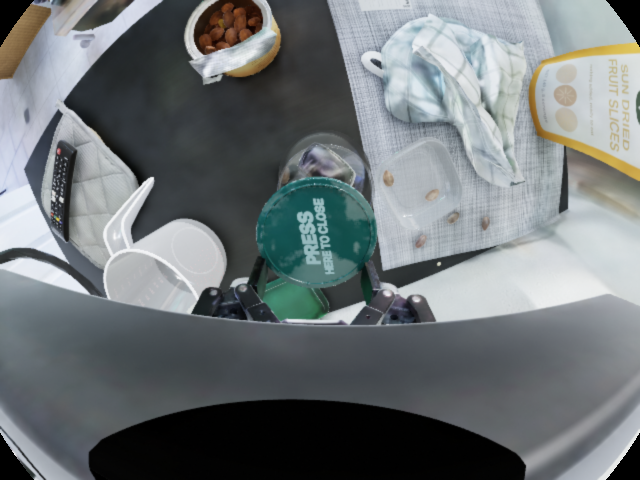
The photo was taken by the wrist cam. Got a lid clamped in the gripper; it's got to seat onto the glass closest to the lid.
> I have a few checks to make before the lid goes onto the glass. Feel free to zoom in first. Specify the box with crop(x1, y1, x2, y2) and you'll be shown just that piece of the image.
crop(190, 130, 440, 380)
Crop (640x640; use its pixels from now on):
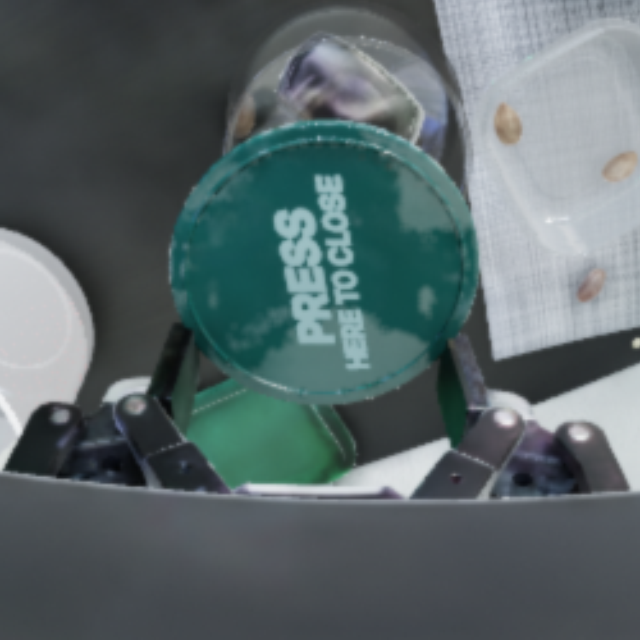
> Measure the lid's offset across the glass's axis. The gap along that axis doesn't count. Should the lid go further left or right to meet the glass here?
right
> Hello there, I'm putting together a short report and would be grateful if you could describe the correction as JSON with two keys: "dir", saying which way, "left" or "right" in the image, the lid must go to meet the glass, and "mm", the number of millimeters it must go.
{"dir": "right", "mm": 7}
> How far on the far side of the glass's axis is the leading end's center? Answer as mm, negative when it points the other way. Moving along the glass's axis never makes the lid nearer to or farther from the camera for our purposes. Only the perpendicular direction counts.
29
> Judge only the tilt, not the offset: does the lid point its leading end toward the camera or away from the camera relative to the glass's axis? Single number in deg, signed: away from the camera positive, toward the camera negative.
-1
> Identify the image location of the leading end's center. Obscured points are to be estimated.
[324, 270]
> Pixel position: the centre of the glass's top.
[348, 162]
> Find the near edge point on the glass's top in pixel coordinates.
[347, 34]
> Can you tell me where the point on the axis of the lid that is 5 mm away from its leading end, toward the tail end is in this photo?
[324, 278]
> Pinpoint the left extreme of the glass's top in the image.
[221, 165]
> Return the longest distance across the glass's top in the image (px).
251
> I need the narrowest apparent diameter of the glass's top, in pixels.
240
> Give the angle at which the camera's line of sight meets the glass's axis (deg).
15
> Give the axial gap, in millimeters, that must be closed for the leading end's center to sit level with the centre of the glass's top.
Hard to tell at this size: probably 0 to 13 mm. A closer look would settle it.
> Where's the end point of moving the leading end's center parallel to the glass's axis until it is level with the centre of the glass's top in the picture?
[324, 258]
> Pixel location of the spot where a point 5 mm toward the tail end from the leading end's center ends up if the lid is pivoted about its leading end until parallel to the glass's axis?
[323, 278]
